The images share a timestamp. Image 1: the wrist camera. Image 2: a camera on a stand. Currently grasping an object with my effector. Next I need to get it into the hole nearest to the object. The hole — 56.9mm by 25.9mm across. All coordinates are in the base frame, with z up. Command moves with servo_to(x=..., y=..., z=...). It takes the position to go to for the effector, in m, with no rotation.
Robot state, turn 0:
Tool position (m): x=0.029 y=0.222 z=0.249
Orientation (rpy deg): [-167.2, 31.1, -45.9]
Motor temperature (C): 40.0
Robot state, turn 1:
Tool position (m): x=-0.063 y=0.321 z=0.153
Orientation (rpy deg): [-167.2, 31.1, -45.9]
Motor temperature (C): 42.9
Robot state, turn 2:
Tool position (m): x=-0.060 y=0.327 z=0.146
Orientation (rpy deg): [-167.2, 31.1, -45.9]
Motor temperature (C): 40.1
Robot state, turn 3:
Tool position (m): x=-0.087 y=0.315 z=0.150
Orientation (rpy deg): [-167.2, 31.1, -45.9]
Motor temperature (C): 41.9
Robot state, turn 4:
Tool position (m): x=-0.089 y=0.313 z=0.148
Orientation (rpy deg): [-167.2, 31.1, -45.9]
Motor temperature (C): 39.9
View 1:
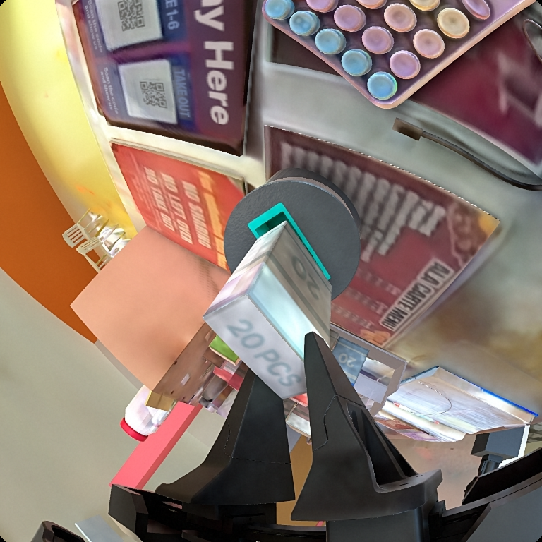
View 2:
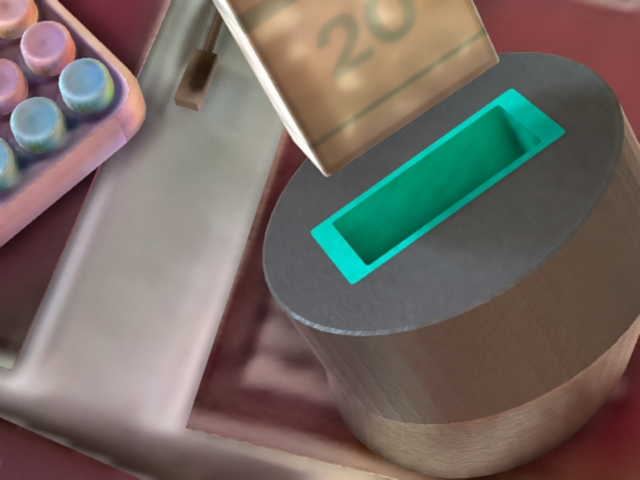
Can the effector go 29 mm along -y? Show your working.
Now at x=-0.089 y=0.313 z=0.148
Move by x=0.000 y=-0.029 z=0.000
x: -0.089 + 0.000 = -0.089
y: 0.313 - 0.029 = 0.284
z: 0.148 + 0.000 = 0.148
So: servo_to(x=-0.089, y=0.284, z=0.148)
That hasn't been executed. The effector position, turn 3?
x=-0.087 y=0.315 z=0.150
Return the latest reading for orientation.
[-167.2, 31.1, -45.9]
